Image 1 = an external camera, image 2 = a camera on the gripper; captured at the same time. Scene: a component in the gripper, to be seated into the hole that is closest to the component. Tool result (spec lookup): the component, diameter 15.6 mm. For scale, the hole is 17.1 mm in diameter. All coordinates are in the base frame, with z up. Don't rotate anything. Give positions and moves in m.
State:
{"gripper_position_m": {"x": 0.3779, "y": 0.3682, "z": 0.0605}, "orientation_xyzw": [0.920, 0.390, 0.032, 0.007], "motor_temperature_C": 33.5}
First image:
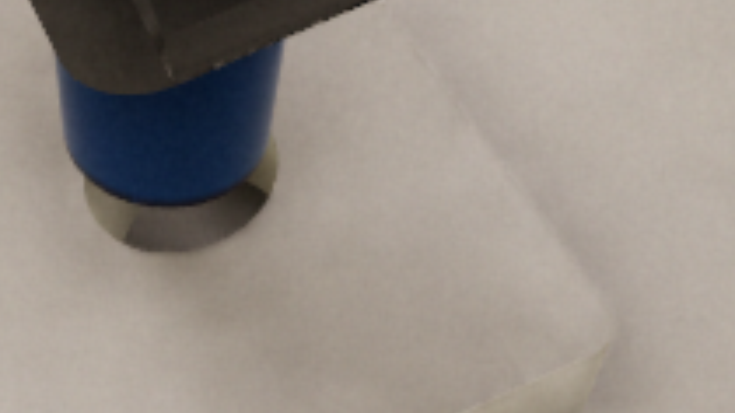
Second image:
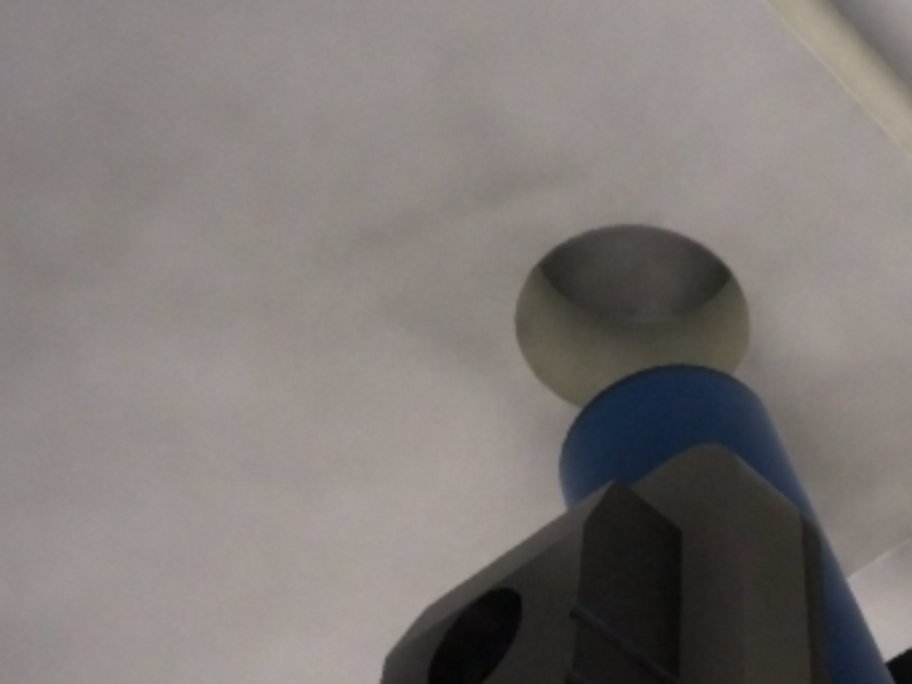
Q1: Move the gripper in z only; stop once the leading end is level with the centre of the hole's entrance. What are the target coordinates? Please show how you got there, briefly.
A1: Now at {"x": 0.3779, "y": 0.3682, "z": 0.0605}
Move by {"x": 0.0000, "y": 0.0000, "z": -0.0111}
x: 0.3779 + 0.0000 = 0.3779
y: 0.3682 + 0.0000 = 0.3682
z: 0.0605 - 0.0111 = 0.0494
=> {"x": 0.3779, "y": 0.3682, "z": 0.0494}
